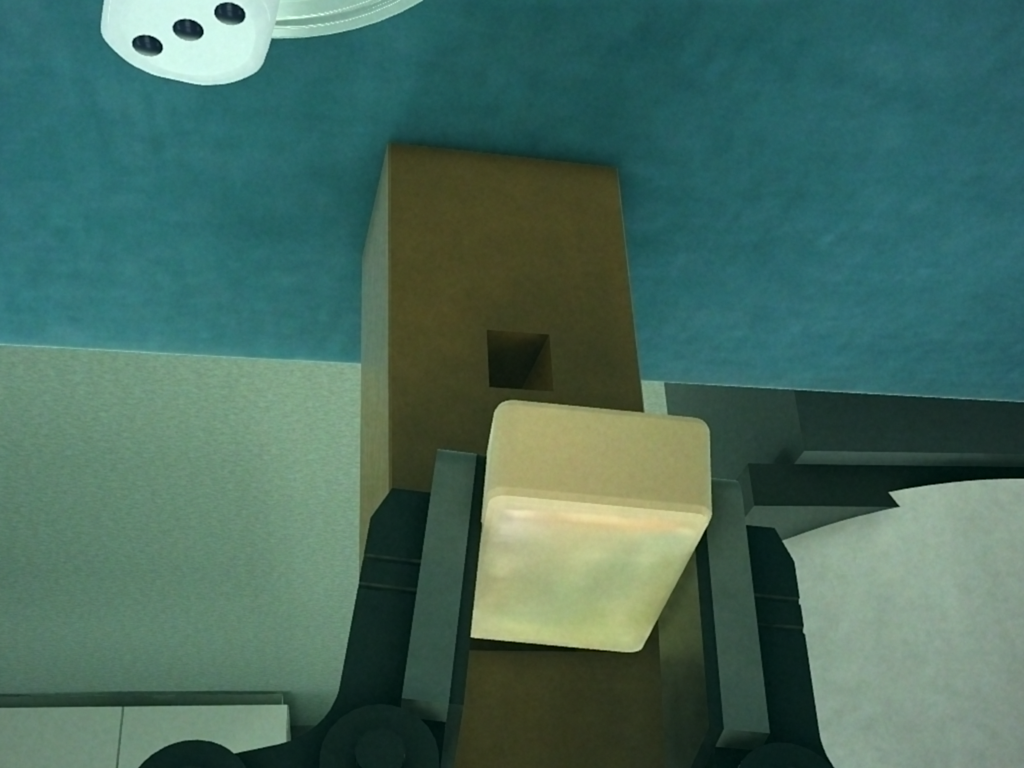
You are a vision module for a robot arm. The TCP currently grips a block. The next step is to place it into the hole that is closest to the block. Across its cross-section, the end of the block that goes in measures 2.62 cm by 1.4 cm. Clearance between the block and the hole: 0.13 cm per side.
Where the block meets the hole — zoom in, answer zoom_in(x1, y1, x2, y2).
zoom_in(290, 258, 800, 768)
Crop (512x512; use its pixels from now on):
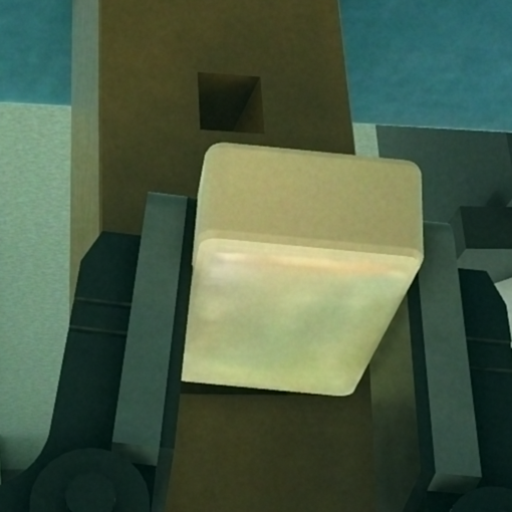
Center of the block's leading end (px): [262, 348]
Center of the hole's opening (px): [245, 344]
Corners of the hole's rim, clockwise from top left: [156, 292], [325, 298], [334, 396], [158, 393]
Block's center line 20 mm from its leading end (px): [281, 285]
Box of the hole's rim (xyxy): [156, 292, 334, 396]
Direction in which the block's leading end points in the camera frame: [-0.10, 0.57, 0.82]
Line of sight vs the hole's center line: 23°
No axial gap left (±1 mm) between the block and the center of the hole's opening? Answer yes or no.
No
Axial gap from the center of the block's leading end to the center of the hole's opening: 19.8 mm
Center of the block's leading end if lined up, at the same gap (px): [277, 302]
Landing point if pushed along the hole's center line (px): [230, 387]
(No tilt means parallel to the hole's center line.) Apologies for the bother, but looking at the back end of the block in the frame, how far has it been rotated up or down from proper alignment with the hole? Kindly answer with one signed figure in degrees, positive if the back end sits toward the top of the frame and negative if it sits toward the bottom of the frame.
+6°
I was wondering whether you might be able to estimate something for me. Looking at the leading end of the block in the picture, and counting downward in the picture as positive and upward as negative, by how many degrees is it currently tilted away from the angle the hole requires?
+6°
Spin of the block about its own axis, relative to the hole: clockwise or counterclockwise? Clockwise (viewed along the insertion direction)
Clockwise
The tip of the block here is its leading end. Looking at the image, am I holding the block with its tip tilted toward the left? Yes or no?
No
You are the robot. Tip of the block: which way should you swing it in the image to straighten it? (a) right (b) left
b
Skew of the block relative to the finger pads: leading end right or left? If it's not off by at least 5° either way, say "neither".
neither
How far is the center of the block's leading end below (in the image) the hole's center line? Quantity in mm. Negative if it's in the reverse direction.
7.2
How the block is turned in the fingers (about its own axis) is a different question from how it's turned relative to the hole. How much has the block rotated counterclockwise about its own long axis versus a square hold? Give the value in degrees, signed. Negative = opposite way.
0
